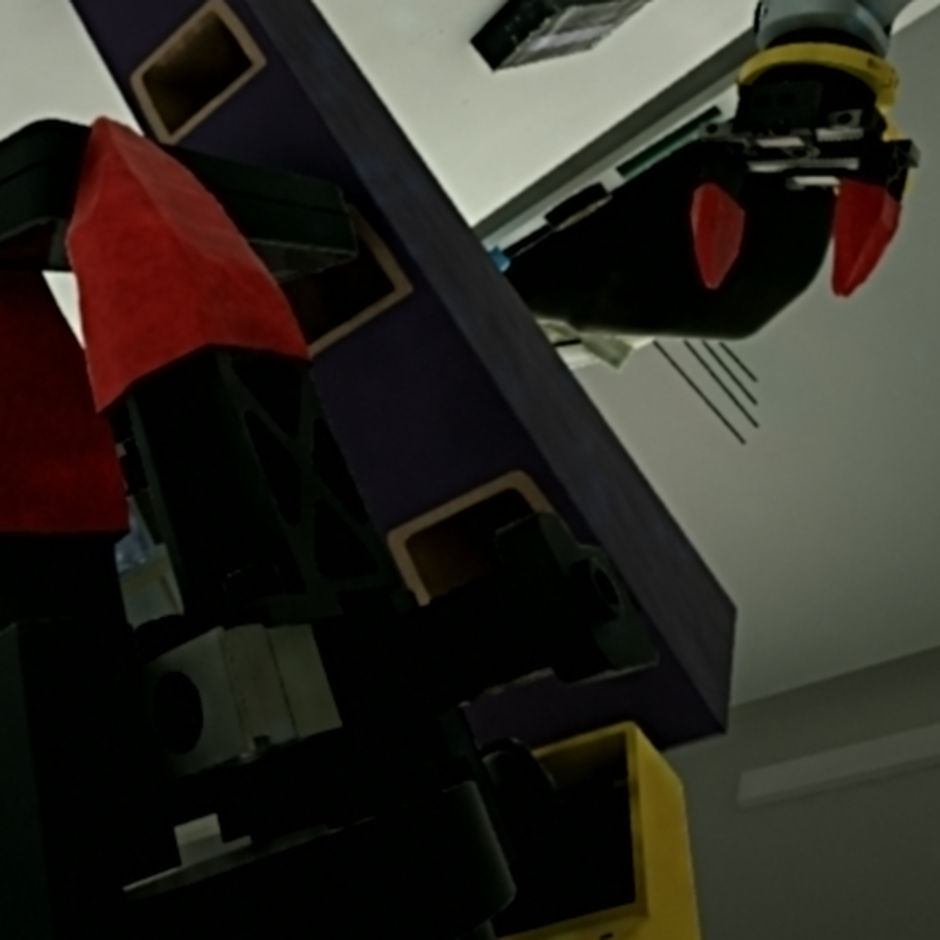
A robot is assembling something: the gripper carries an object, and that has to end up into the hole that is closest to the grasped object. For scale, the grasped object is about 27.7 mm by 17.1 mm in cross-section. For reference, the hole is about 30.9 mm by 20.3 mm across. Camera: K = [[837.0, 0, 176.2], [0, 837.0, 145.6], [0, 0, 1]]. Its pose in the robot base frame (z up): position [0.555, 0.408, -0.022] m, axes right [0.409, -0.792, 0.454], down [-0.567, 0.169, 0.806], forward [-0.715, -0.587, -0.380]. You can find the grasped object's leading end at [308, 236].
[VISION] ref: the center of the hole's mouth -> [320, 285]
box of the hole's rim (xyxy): [252, 213, 395, 355]
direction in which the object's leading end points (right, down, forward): [0.67, 0.16, 0.72]
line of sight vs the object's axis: 33.9 degrees
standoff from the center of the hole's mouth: 0.004 m
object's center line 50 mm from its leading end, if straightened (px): [187, 244]
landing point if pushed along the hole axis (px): [316, 236]
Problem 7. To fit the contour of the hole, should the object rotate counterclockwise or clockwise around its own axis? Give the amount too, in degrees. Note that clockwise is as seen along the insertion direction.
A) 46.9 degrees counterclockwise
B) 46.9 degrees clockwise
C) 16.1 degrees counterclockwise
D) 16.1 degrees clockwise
C
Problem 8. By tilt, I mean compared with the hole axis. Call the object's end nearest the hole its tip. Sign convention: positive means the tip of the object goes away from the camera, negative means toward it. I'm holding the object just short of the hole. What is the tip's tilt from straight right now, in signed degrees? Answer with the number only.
-6.5
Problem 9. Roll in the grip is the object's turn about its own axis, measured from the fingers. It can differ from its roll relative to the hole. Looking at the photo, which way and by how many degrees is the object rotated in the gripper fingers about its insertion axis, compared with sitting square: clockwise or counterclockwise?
clockwise, 17.2°
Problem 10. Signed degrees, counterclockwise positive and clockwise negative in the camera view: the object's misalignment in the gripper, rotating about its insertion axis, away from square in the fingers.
-17.2°
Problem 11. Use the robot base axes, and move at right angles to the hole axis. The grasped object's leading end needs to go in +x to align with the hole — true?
no
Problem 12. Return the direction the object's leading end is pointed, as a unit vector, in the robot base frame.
[-0.33, -0.93, 0.16]
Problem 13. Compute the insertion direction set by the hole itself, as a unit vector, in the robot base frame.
[-0.38, -0.93, 0.00]
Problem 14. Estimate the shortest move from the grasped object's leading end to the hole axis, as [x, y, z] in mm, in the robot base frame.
[-5.4, 2.2, 10.1]
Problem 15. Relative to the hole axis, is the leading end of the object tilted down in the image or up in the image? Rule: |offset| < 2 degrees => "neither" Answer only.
down
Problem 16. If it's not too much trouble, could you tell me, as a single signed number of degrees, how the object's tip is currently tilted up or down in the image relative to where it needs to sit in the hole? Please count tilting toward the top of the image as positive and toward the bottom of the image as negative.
-7.1°
